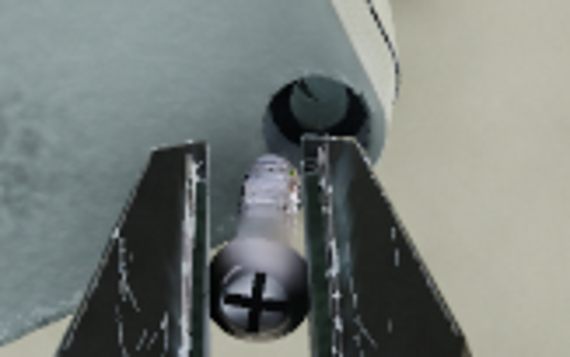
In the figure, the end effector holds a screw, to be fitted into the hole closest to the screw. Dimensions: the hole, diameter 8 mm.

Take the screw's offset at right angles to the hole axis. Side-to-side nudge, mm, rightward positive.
3.2 mm
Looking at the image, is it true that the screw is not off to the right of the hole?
Yes
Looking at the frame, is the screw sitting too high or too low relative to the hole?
Too low
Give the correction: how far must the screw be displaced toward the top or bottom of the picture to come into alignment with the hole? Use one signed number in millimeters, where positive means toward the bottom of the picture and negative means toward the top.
-3.2 mm
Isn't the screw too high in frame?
No
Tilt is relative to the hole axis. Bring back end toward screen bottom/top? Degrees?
Toward screen top, 5°
